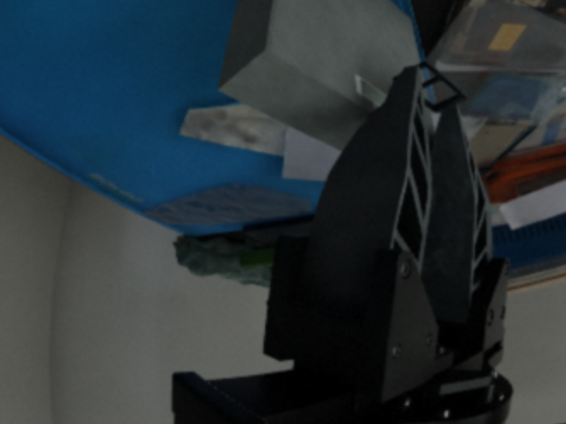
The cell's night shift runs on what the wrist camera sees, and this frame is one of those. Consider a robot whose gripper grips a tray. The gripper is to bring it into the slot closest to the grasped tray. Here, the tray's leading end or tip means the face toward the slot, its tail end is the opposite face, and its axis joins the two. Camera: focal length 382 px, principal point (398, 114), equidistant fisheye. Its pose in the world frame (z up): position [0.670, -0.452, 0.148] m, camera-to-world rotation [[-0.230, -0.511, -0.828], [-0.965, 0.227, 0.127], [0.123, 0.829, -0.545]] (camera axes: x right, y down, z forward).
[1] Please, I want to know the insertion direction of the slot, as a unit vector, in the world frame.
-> [-0.38, 0.92, 0.00]

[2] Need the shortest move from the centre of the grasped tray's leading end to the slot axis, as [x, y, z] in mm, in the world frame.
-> [5.3, 2.2, 4.8]

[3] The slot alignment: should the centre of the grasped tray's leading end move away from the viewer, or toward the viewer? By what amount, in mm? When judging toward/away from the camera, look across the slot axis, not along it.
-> toward, 7 mm

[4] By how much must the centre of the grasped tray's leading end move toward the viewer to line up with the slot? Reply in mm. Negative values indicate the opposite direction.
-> 7

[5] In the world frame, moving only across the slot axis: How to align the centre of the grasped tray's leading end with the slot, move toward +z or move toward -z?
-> +z

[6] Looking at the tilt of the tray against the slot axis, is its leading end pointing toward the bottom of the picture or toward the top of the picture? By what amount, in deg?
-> up, 1.5°

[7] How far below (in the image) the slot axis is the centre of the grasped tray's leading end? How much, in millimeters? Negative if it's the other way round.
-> 0
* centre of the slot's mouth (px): (394, 108)
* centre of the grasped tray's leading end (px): (414, 97)
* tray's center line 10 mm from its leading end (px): (438, 85)
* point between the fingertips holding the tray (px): (433, 87)
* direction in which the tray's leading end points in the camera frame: [-0.81, 0.38, 0.44]
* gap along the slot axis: 6 mm
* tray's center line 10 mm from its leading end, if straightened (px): (438, 85)
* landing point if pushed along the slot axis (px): (402, 103)
